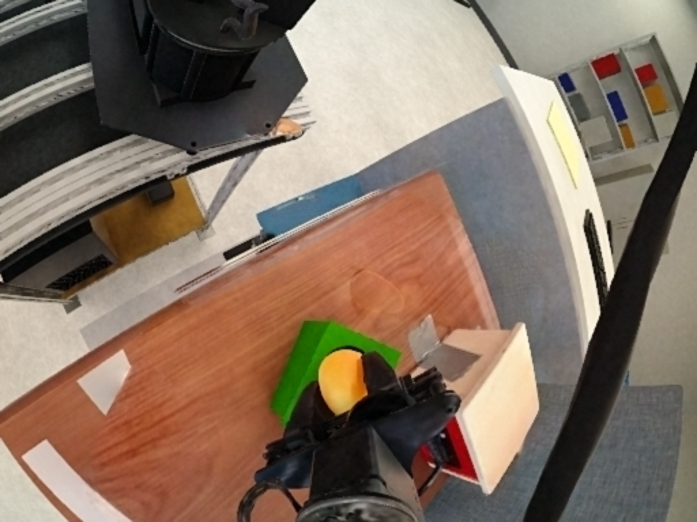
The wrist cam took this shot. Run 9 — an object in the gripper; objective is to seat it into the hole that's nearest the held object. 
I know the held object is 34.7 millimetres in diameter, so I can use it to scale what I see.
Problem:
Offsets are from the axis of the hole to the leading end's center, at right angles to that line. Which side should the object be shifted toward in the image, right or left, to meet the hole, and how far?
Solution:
Right, 2 mm
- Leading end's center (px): (345, 374)
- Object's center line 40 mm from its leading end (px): (345, 405)
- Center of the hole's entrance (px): (348, 371)
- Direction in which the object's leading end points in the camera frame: [0.00, -0.06, 1.00]
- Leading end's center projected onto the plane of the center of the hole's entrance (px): (345, 372)
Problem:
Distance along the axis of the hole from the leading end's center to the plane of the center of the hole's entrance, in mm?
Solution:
Can't tell exactly when looking along the axis: about 0 to 15 mm. A look from the side would settle it.
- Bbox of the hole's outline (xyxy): [321, 345, 374, 397]
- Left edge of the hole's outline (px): (321, 371)
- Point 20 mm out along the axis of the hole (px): (349, 374)
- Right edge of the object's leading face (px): (372, 374)
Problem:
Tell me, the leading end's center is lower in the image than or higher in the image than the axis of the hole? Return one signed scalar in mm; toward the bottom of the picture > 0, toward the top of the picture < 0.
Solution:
0
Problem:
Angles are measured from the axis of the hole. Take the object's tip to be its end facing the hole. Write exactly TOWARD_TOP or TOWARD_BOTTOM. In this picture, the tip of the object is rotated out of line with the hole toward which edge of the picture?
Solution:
TOWARD_TOP
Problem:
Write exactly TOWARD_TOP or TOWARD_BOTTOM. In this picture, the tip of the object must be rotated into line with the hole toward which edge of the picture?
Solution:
TOWARD_BOTTOM
